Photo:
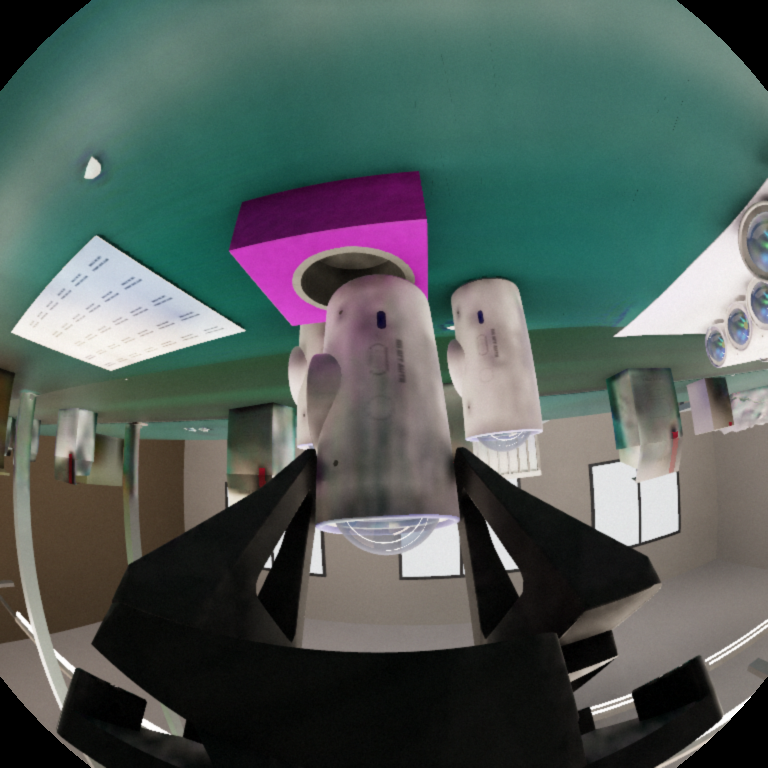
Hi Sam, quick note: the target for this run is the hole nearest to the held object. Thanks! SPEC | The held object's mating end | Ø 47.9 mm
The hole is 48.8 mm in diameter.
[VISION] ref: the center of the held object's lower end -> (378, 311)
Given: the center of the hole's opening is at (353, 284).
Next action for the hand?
Tilt the held object's back end 16° farther from the camera, pivoting on its leading end. Shift the held object 11 mm left and 7 mm closer to the camera. Then slide it straight in.

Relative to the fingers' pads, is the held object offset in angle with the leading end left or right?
Left

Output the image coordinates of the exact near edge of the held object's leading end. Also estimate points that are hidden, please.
(378, 272)

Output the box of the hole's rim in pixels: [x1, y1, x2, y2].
[301, 252, 405, 309]

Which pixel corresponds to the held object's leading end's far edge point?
(377, 343)

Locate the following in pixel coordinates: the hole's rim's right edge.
(406, 284)

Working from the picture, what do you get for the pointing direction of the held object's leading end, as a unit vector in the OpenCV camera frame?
[-0.04, -0.85, 0.52]

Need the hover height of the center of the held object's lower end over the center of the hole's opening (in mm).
11

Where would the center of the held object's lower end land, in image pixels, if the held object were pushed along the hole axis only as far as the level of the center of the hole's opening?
(377, 292)

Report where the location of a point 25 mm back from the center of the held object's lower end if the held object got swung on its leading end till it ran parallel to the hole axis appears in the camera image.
(379, 361)
